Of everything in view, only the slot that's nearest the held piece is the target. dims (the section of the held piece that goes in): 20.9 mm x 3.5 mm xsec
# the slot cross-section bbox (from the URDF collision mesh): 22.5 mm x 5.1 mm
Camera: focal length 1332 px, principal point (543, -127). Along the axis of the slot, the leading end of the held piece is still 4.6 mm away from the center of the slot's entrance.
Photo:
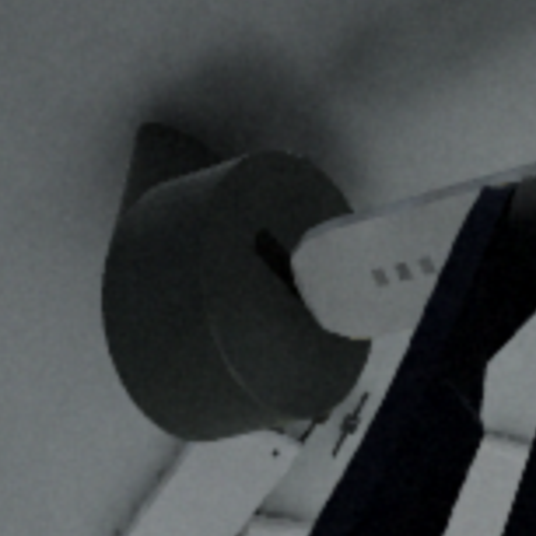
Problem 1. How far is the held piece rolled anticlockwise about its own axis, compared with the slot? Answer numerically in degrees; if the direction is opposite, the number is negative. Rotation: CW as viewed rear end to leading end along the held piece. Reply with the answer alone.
-20

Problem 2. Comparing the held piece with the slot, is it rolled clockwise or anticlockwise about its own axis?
Clockwise

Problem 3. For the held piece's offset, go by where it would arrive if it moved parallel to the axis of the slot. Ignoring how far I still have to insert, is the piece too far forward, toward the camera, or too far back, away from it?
It's too far forward.

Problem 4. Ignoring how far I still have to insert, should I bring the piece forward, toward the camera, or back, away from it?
I should bring it back.
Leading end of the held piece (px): (302, 291)
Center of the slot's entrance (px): (296, 278)
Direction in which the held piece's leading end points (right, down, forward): [-0.85, 0.32, 0.42]
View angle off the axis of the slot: 51 degrees
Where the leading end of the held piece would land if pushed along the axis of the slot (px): (280, 297)
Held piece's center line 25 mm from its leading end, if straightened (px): (427, 256)
